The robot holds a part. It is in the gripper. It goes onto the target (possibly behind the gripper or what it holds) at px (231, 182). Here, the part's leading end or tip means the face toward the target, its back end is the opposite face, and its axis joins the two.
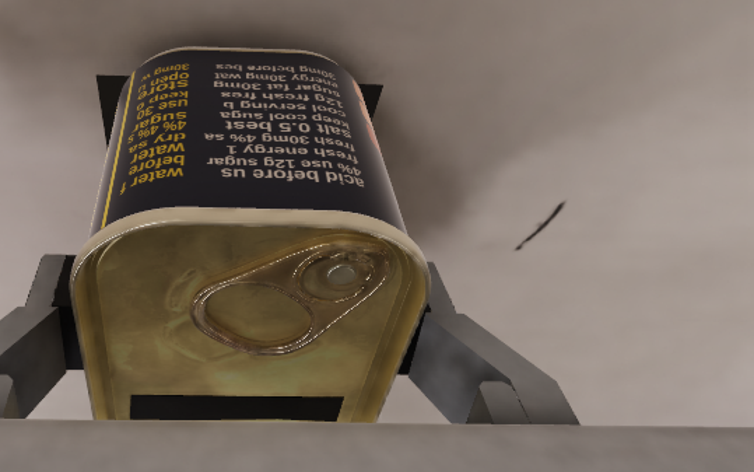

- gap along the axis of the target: 7 mm
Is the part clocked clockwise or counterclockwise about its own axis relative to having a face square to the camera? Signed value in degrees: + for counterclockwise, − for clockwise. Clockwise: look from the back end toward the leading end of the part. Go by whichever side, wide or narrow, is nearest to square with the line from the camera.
-4
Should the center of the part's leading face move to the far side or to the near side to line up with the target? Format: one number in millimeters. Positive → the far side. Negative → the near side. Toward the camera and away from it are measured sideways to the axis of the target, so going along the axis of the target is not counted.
-1
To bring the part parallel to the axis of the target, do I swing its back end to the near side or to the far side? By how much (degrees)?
far side, 8 deg
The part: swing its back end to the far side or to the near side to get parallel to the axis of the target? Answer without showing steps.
far side
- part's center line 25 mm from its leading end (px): [234, 290]
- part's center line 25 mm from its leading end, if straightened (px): [233, 299]
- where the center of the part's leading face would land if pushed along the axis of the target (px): [232, 184]
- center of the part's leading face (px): [232, 207]
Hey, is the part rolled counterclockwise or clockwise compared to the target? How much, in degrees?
0 deg
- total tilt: 8 deg
